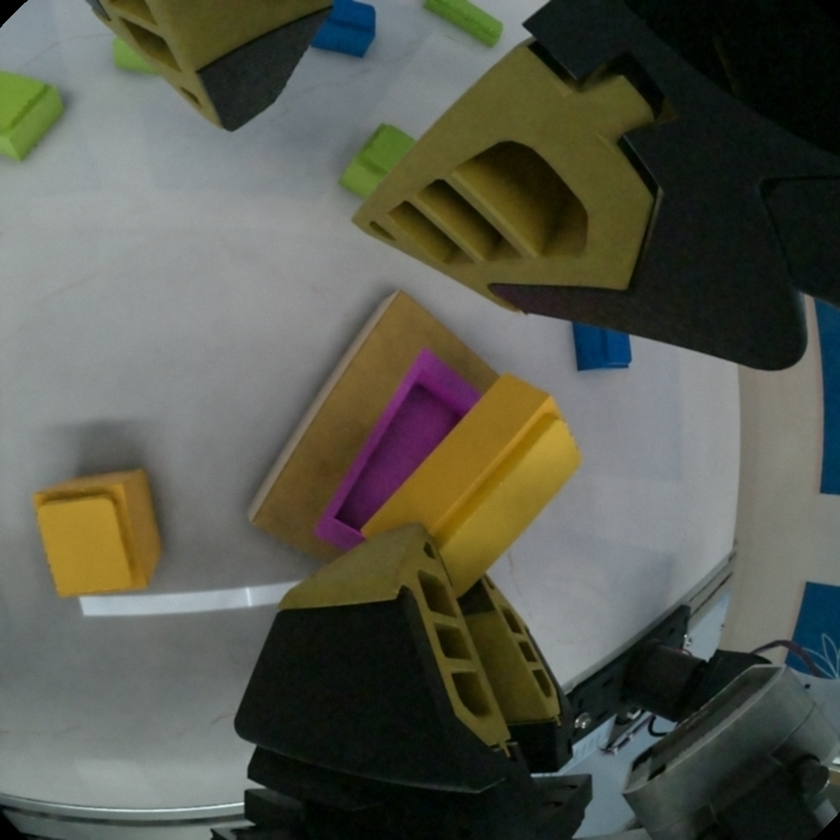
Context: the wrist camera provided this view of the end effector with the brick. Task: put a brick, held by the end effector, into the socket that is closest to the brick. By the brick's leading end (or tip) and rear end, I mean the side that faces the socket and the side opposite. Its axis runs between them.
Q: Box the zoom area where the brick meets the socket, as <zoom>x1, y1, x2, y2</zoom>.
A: <zoom>220, 300, 560, 640</zoom>
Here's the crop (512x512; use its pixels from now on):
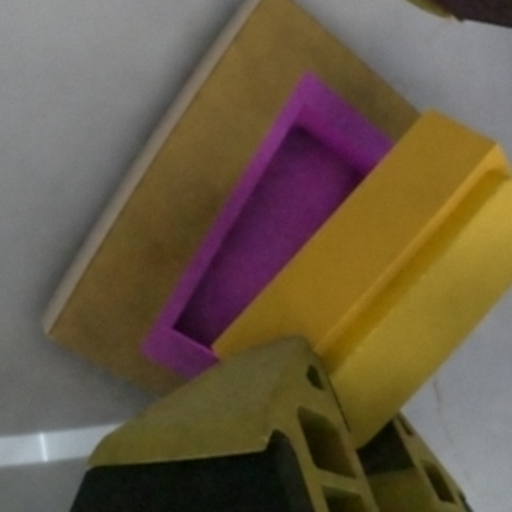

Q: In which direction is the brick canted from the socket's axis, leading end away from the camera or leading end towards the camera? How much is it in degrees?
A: Towards, 10°

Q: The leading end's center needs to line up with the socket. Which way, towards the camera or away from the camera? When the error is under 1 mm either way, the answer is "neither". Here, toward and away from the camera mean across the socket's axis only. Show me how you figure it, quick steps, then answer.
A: Leading end at [360, 263], socket at [291, 248]
Gap along the axis ≈ 30.9 mm
Pushed straight in, it lands at [292, 249]
Its miss has a component of 0.8 px away from the camera
Scale that way ≈ 3.45 px/mm
Offset = 0.8 / 3.45 = 0.2 mm
Answer: neither

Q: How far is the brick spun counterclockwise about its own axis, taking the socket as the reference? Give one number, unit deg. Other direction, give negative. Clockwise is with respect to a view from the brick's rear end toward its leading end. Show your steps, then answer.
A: Across its leading end, its midline runs from [258, 372] to [458, 152]
Matched to the socket, that would run from [264, 374] to [454, 147]
So it's rolled about 4° clockwise
Answer: -4

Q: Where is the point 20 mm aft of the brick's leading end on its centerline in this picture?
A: [419, 316]

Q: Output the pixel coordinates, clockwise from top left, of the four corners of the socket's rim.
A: [304, 102], [394, 176], [279, 390], [169, 331]

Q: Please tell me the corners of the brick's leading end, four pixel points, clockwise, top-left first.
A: [428, 106], [482, 191], [299, 392], [210, 346]

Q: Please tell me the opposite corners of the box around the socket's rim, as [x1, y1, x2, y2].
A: [169, 102, 394, 390]

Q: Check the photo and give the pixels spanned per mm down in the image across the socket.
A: 3.9

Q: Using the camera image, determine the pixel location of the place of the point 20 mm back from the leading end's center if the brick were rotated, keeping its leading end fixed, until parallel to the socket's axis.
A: [420, 275]

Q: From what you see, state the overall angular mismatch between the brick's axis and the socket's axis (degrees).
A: 25°
